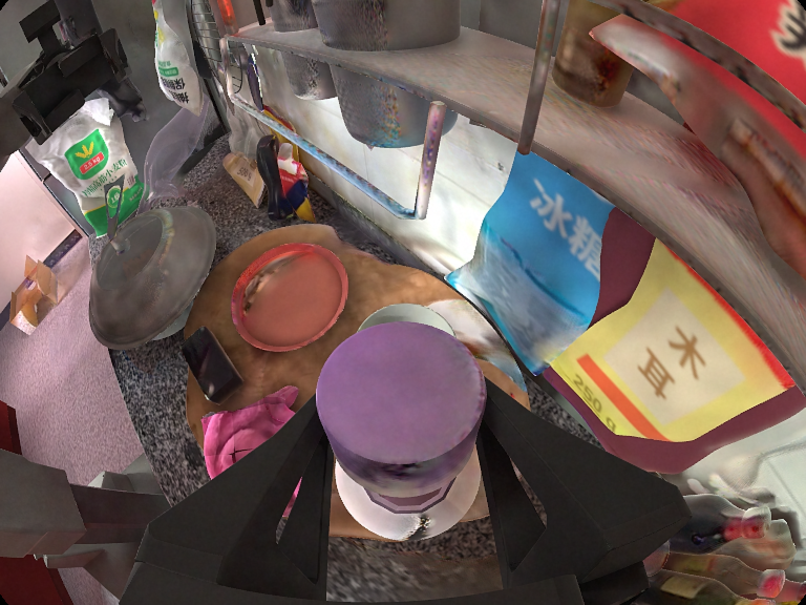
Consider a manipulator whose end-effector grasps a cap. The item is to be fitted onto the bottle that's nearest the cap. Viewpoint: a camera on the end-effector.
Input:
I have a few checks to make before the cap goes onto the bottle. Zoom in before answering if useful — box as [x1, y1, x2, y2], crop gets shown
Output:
[240, 290, 520, 570]
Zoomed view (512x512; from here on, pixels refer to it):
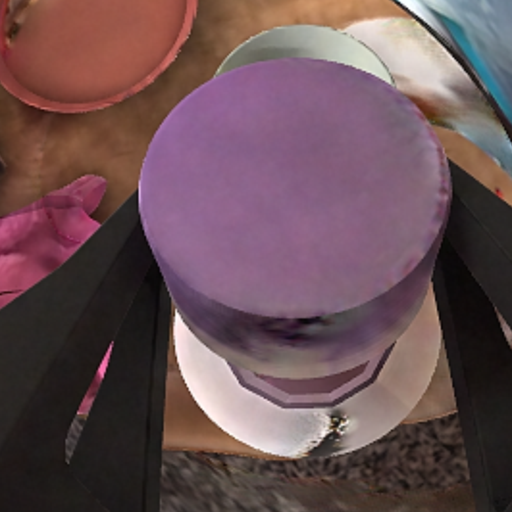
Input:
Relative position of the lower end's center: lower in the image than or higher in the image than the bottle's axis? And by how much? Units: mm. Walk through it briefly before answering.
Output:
Lower end at (298, 250), bottle at (305, 321)
Gap along the axis ≈ 34.7 mm
Pushed straight on, it lands at (302, 271)
Its miss has a component of 50.2 px up in the image
Scale that way ≈ 4.17 px/mm
Offset = 50.2 / 4.17 = 12.0 mm
Final answer: 12.0 mm higher
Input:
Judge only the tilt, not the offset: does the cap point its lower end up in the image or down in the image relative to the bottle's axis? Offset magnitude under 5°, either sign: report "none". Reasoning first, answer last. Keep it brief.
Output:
Lower end at (298, 250)
20 mm back along its center line: (295, 196)
If it were straight, that would be at (294, 230)
The difference has a component of 35.4 px up in the image
At about 6.3 px/mm, that's 35.4 / 6.3 = 5.6 mm
Its back end leans asin(5.6 / 20) = 16° that way, so its lower end points down in the image
Final answer: down
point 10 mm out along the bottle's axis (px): (305, 320)
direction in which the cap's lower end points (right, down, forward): [0.02, 0.72, 0.70]
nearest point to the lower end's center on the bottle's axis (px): (302, 315)
